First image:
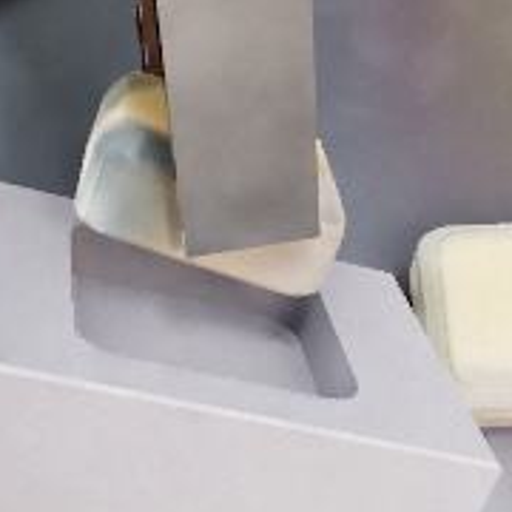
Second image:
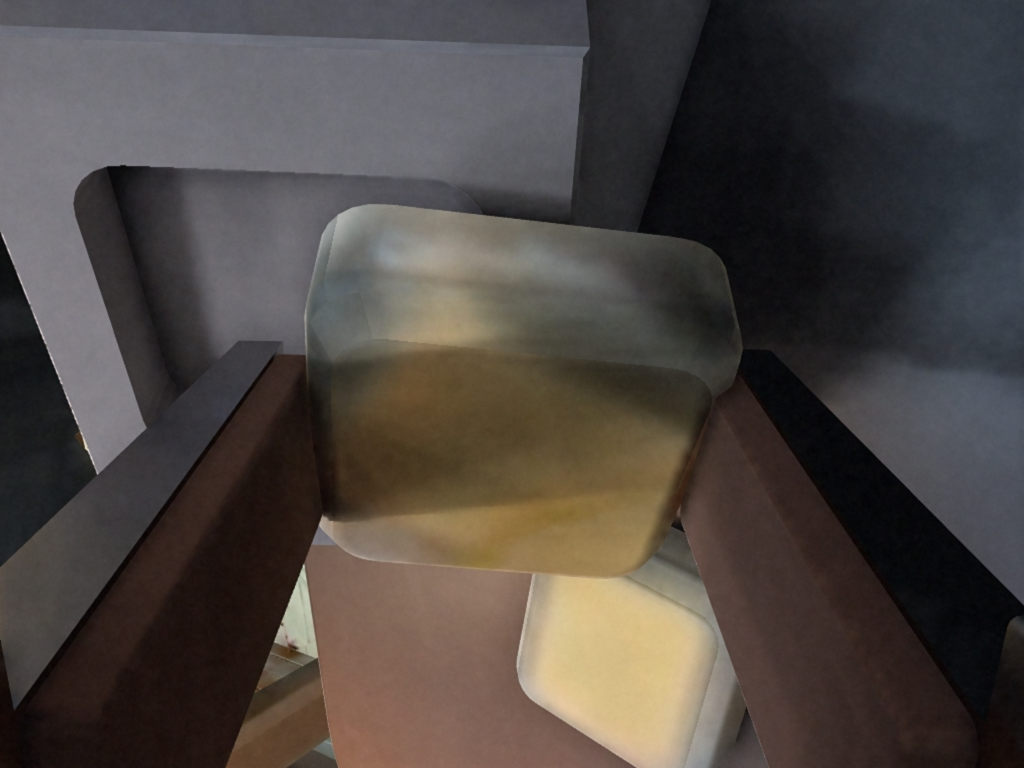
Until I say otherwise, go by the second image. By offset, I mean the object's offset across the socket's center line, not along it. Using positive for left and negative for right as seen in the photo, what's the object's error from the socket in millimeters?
-19.3 mm
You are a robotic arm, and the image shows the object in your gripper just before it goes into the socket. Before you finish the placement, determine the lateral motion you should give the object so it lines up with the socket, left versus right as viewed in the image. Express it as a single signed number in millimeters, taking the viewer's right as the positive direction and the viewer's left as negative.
-19.3 mm
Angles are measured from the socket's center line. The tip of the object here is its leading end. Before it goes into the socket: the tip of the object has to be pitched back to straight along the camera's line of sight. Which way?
Away from the lens
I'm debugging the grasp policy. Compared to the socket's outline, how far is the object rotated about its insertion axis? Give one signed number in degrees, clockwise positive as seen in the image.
6°
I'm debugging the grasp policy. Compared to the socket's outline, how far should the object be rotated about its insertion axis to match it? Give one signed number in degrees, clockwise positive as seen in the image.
-6°
